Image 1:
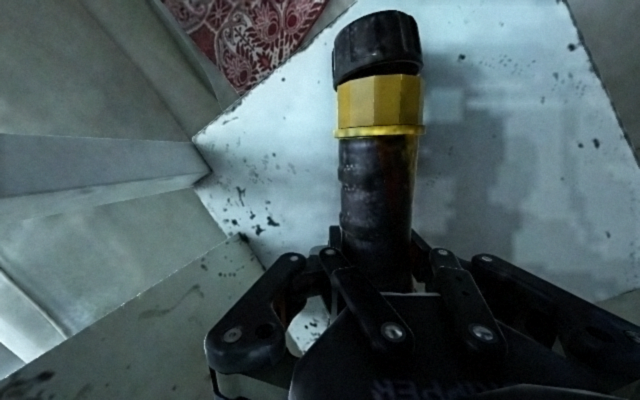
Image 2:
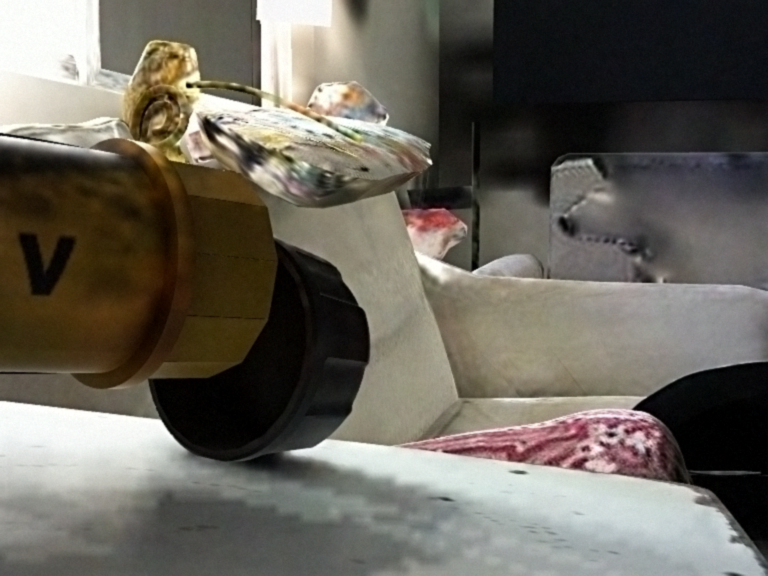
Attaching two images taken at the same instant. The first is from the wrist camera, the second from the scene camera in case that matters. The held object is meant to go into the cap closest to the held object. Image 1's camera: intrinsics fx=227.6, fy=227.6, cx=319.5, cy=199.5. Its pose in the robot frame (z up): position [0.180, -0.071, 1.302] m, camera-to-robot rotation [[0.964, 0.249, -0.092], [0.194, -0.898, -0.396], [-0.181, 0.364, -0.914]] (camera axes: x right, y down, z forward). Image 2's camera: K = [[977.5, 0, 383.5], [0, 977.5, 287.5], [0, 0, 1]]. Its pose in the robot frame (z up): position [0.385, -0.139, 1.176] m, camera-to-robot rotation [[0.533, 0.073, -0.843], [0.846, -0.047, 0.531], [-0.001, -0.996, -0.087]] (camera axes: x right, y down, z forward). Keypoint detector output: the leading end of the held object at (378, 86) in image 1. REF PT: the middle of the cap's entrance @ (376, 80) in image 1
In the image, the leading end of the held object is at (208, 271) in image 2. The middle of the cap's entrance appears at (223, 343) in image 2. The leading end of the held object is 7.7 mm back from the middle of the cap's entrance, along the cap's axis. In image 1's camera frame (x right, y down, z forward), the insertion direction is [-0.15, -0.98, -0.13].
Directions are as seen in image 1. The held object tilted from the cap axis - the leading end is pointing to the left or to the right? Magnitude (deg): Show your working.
Leading end at (378, 86)
50 mm back along its center line: (376, 178)
If it were straight, that would be at (388, 178)
The difference has a component of 11.8 px to the left
At about 1.78 px/mm, that's 11.8 / 1.78 = 6.6 mm
Its back end leans asin(6.6 / 50) = 8° that way, so its leading end points to the right
Answer: Right, 8 degrees

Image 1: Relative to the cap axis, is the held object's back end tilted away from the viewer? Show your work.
If it were straight, the held object would be seen about 74° from end-on
It's seen about 79° from end-on
Its back end leans 79 - 74 = 5° away from the viewer, so its leading end points toward the viewer
Answer: Yes

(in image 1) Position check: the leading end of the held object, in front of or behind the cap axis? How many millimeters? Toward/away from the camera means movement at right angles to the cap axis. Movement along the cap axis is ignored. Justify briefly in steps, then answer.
Image 1: leading end at (378, 86), cap at (376, 80)
Image 2: leading end at (208, 271), cap at (223, 343)
Let g be the gap along the axis, d the offset away from image 1's camera, and s the offset to the right in image 1
s ≈ 0.9 mm
In image 1 it looks 2.9 mm out along the axis: 0.95 g + 0.3 d = 2.9
In image 2 it looks -15.1 mm across the axis (down is positive): 1.0 d - 0.07 s = -15.1
Solving: g = 7.8 mm, d = -15.0 mm
Answer: In front, 15.0 mm
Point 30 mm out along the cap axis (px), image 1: (381, 131)
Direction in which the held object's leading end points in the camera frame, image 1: [-0.04, -0.97, -0.25]
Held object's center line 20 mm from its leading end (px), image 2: (129, 265)
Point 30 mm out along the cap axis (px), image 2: (118, 329)
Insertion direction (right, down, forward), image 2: [0.57, 0.14, 0.81]
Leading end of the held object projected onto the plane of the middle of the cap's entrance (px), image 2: (232, 277)
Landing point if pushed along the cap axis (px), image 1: (377, 71)
